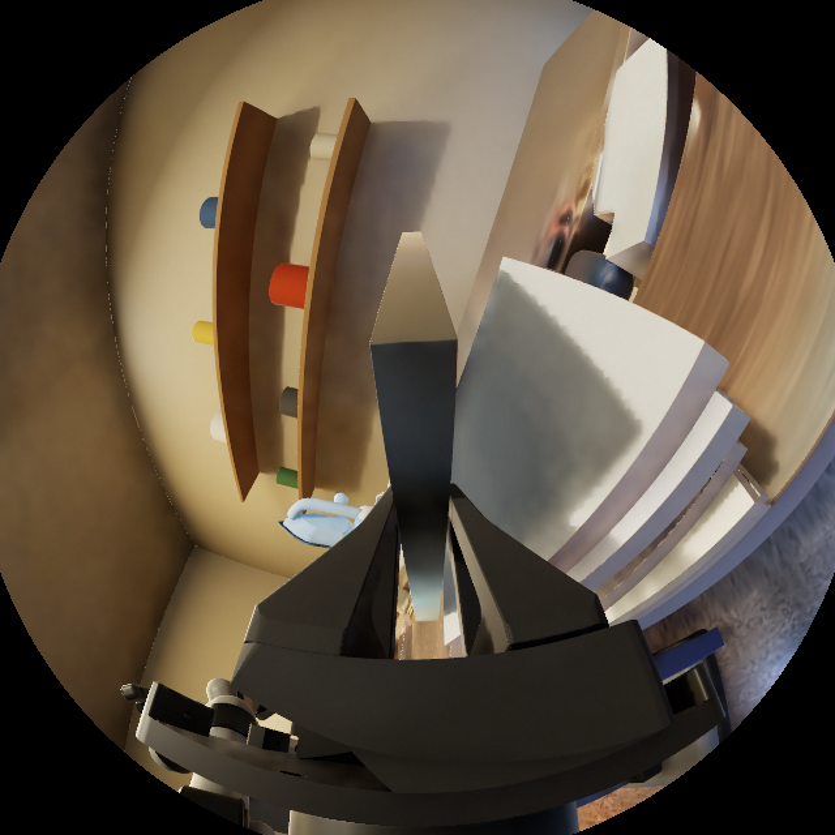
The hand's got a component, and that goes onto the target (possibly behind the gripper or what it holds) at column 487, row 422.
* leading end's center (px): (430, 408)
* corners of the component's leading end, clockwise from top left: (421, 231), (458, 339), (438, 620), (426, 419)
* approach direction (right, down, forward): [0.97, 0.22, 0.12]
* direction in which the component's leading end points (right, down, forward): [1.00, -0.04, -0.01]
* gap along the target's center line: 42.9 mm
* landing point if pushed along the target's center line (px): (481, 420)
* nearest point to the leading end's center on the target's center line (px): (433, 409)

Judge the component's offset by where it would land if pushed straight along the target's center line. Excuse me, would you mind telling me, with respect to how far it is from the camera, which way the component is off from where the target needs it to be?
Too far from the camera

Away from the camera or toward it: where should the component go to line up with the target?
Toward it

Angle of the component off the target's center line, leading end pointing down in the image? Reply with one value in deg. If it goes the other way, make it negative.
-16

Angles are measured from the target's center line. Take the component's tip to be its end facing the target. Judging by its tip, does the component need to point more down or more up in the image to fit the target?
down

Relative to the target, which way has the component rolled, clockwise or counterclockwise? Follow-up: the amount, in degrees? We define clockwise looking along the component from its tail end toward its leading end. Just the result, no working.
clockwise, 6°

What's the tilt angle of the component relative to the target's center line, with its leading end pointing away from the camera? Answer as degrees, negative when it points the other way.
-7

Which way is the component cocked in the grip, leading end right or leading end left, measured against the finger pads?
right
